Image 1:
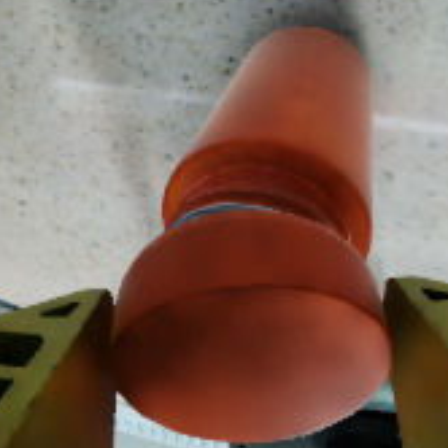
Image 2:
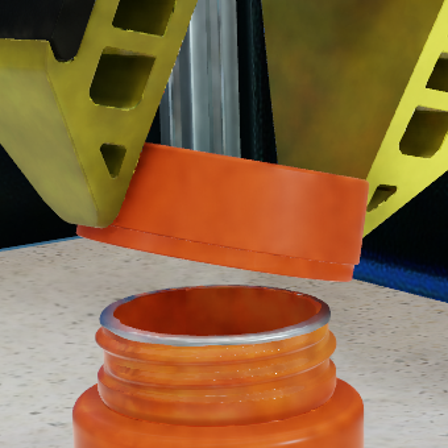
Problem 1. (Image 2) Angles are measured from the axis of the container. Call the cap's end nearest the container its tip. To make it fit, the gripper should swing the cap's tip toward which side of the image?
Right

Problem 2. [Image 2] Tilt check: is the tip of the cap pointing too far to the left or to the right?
left

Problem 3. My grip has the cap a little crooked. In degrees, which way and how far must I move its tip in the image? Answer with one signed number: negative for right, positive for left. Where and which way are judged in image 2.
-11°

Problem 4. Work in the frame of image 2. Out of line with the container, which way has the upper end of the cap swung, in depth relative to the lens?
Away from the lens

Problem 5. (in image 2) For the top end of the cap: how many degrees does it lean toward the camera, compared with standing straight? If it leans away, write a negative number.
-9°

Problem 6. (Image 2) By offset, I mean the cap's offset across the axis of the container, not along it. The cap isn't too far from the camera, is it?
Yes, it is.

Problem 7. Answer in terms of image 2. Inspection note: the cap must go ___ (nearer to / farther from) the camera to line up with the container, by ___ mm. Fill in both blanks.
Nearer to, 3.0 mm
